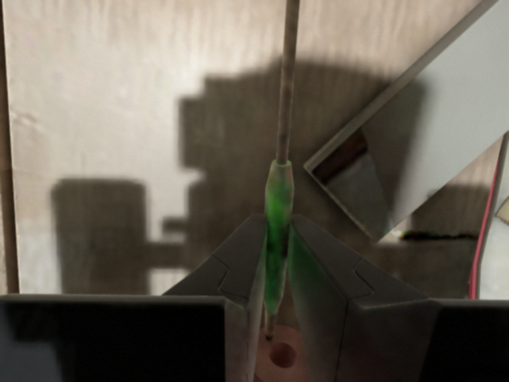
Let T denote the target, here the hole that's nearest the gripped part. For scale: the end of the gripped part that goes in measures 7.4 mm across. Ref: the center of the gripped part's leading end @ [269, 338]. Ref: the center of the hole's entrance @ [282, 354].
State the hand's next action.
Swing the gripped part's tail end 6.7 deg right and 2.2 deg away from the camera, pivoting on its leading end. Move the gripped part 6.2 mm right and 3.7 mm towards the camera. Then guide it straight in.
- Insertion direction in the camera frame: [-0.15, 0.87, 0.48]
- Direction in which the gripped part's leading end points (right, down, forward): [-0.03, 0.87, 0.49]
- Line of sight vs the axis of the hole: 38.4 deg
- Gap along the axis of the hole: 1.2 mm
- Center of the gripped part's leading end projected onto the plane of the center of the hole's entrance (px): [268, 340]
